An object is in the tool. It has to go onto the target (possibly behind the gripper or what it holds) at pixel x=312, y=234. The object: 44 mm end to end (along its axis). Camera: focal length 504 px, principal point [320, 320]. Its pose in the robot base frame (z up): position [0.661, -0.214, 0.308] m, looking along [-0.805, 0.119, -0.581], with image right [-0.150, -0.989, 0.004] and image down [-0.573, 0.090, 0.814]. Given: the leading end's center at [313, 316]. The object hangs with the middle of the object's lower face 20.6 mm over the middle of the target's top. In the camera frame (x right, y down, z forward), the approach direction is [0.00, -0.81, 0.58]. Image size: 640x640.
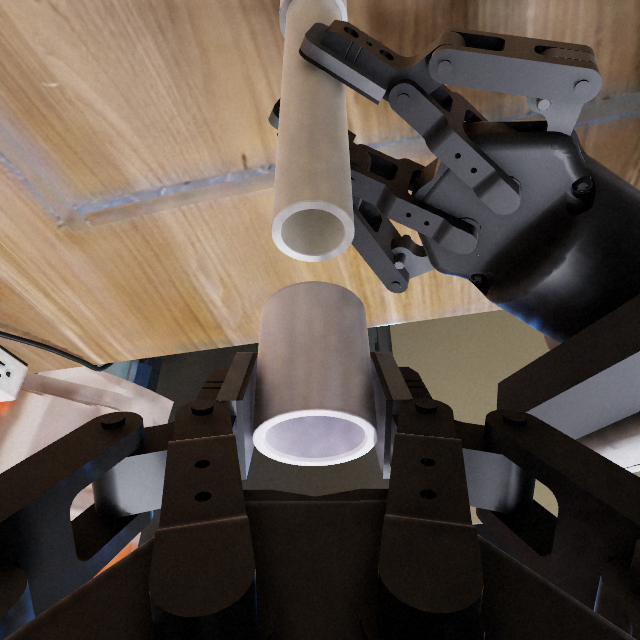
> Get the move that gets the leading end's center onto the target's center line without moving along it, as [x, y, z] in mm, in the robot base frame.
[16.3, -2.3, 0.0]
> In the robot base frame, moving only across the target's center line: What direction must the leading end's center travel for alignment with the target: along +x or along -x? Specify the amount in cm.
1.6 cm +x
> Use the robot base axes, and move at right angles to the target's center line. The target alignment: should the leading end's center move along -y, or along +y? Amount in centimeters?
0.2 cm -y
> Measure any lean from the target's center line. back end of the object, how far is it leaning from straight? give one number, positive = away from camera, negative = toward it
-3°
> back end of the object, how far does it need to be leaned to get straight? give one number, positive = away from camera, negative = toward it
+3°
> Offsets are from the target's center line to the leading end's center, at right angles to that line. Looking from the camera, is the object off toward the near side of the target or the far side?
Far side
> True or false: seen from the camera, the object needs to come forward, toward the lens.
True
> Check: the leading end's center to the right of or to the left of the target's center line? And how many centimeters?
0.0 cm
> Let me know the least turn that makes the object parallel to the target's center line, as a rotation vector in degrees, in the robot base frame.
[-1, -3, 0]
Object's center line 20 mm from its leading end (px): [314, 367]
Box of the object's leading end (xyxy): [261, 280, 365, 346]
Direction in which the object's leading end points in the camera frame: [-0.02, -0.78, 0.63]
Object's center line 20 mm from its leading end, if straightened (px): [313, 369]
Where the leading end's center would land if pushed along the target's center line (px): [313, 268]
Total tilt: 4°
